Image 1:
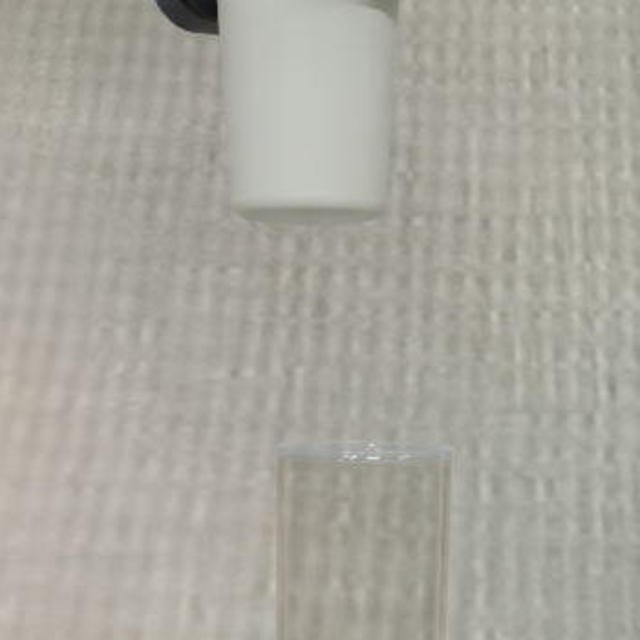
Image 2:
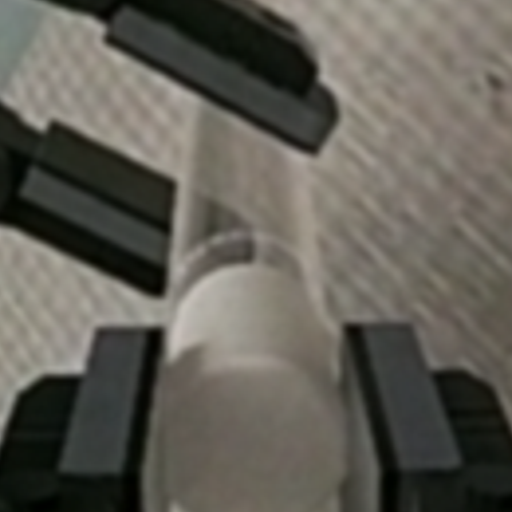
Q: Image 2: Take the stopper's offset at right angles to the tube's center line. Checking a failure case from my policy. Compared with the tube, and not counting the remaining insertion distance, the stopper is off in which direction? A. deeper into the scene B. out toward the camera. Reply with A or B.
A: B
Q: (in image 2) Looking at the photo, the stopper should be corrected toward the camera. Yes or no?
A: No
